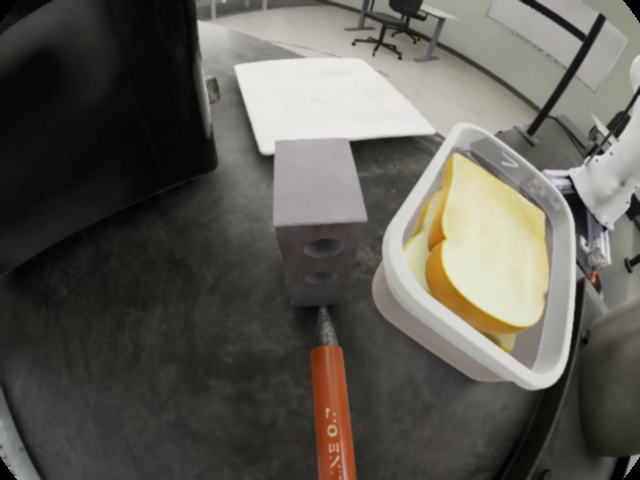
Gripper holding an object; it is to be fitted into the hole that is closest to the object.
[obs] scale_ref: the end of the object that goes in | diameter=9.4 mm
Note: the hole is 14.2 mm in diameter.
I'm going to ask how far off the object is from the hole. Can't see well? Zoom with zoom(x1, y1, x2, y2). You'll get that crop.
zoom(240, 250, 380, 390)
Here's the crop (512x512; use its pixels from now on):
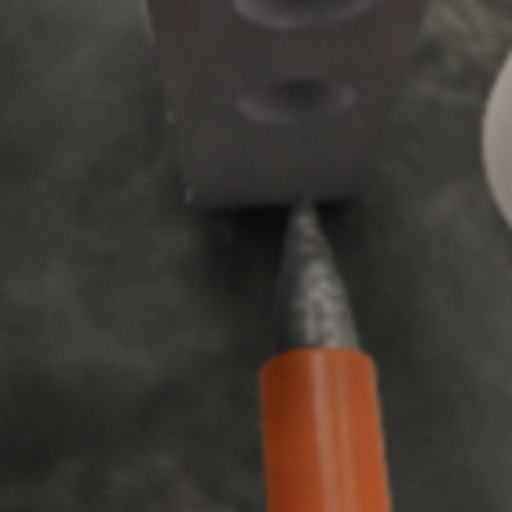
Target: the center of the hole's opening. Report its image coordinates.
(297, 102)
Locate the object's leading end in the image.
(301, 192)
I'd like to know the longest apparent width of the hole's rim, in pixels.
117 px
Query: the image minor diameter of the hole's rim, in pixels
42 px
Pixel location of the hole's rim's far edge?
(299, 122)
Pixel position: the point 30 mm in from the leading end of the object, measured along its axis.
(322, 434)
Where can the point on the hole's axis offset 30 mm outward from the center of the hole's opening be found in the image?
(321, 346)
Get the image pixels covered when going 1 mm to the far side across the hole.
3.0
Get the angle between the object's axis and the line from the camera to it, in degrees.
58°
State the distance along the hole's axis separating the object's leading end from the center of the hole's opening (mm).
11.5 mm
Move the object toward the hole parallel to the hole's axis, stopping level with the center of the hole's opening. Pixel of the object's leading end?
(292, 102)
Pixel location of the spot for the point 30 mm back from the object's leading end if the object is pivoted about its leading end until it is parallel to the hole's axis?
(326, 447)
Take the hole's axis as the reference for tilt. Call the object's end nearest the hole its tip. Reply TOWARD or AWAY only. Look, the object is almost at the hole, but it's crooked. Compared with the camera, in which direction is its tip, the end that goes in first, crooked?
AWAY
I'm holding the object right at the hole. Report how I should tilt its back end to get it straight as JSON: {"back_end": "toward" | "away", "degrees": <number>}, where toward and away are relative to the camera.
{"back_end": "away", "degrees": 16}
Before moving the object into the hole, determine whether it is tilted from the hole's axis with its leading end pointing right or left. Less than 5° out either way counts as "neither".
neither
